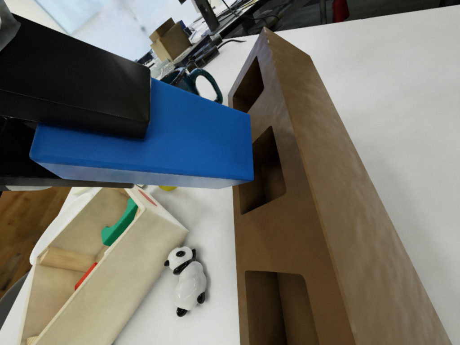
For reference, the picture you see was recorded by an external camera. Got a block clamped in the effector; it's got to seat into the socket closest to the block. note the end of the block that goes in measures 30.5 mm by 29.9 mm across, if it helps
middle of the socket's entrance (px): (255, 172)
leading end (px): (232, 155)
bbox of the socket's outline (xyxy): [236, 122, 287, 216]
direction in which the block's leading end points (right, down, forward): [0.84, 0.10, 0.53]
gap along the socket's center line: 12 mm
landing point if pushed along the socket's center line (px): (252, 160)
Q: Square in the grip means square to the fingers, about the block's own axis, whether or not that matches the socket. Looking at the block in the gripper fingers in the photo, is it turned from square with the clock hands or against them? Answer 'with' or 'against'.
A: with
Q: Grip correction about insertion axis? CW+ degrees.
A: -15°
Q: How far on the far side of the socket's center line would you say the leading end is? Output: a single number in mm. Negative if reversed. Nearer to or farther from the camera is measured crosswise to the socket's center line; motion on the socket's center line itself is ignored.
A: +5
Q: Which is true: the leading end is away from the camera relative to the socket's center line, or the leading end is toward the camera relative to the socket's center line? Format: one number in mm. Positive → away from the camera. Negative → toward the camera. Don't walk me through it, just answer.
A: +5
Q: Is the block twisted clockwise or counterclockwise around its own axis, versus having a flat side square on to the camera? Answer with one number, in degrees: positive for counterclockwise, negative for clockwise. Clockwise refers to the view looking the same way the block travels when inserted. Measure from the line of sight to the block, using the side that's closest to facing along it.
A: +23
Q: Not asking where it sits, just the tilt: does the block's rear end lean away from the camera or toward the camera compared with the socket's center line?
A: toward
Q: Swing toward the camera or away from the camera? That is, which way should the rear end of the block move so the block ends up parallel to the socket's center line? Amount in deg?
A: 9 degrees away
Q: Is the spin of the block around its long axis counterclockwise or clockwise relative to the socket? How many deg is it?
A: 14 degrees clockwise
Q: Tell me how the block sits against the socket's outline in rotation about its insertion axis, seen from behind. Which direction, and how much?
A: Clockwise, 14 degrees
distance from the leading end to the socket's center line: 8 mm
